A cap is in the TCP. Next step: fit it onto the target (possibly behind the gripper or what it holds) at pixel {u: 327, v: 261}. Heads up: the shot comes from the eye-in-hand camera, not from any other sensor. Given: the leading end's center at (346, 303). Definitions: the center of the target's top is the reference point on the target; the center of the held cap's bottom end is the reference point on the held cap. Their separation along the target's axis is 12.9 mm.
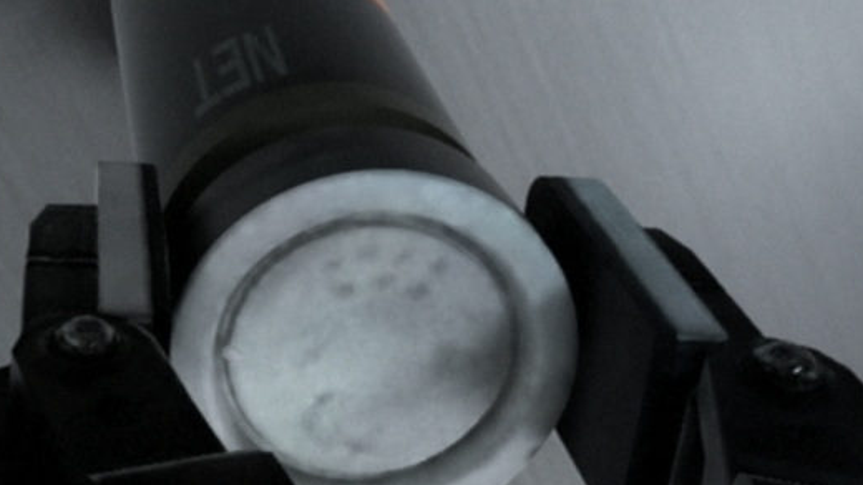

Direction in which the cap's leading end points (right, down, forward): [-0.01, -0.34, 0.94]
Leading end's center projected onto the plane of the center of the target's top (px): (325, 240)
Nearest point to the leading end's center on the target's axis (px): (348, 325)

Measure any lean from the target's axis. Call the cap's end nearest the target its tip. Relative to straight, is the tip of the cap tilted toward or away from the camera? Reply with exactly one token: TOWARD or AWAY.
AWAY

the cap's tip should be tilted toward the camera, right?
yes

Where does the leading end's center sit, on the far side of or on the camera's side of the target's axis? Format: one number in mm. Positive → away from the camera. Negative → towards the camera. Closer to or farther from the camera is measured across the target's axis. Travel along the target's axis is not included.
-2.8

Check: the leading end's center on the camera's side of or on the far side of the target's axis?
Camera's side

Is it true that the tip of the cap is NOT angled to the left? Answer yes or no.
no

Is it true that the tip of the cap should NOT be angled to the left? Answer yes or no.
yes
